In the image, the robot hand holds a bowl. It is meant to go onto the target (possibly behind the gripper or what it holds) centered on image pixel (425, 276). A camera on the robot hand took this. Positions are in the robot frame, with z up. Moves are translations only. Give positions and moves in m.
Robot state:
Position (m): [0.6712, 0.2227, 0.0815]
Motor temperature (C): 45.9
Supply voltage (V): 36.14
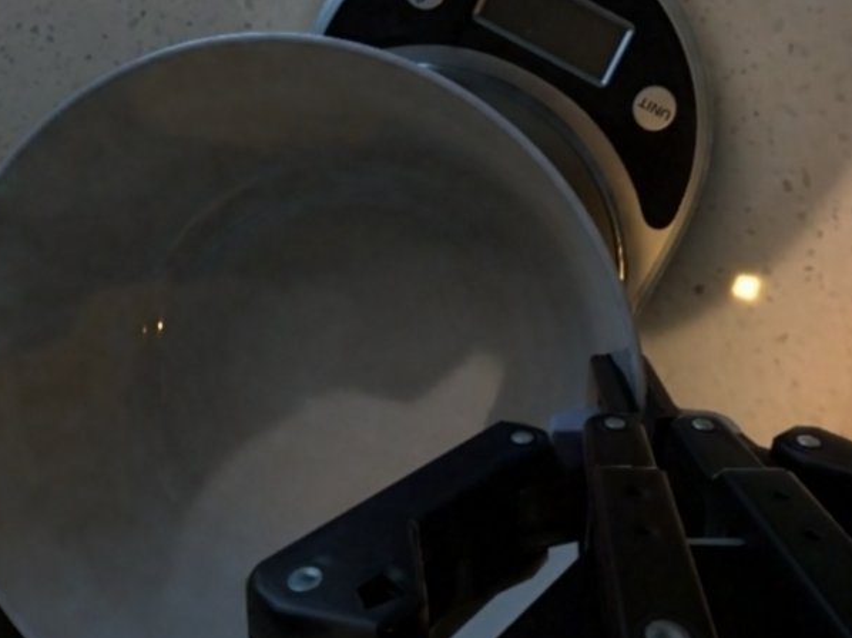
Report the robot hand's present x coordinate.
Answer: 0.6712

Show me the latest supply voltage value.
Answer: 36.14 V
